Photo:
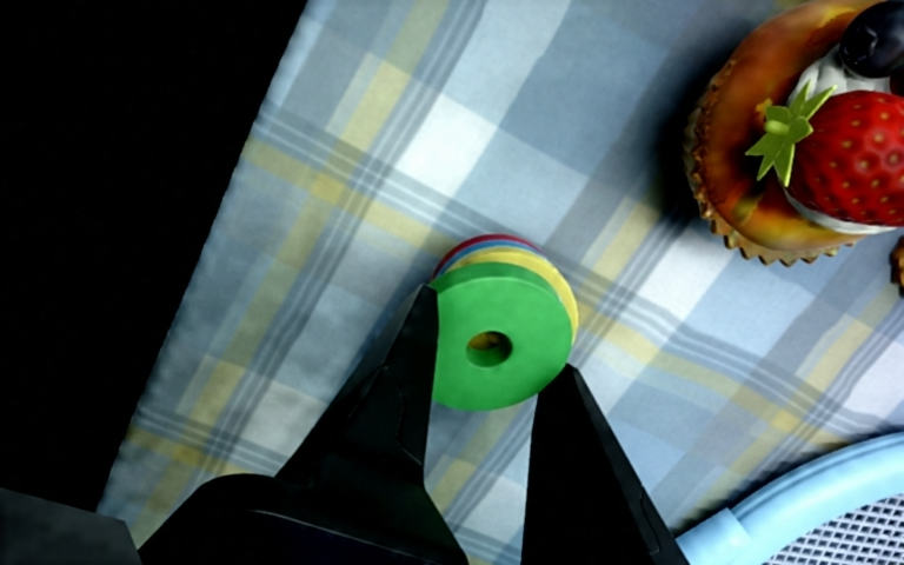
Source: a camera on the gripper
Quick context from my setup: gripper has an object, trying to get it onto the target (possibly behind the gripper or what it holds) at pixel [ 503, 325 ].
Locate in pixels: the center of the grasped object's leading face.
(484, 331)
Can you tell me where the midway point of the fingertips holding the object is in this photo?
(486, 335)
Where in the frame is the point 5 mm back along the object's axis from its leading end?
(487, 343)
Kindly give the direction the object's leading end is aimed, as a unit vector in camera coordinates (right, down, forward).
[-0.10, -0.53, 0.84]
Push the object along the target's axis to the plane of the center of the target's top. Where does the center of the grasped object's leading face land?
(480, 316)
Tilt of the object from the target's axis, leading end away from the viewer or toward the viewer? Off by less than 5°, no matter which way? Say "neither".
Toward
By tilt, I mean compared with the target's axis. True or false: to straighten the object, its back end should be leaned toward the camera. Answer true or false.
true
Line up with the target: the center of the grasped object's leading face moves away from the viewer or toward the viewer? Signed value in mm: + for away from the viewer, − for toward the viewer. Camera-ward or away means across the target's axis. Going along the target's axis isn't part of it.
4.7
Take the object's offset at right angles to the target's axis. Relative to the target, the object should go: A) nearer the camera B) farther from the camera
B
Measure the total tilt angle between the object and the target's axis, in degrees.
15°
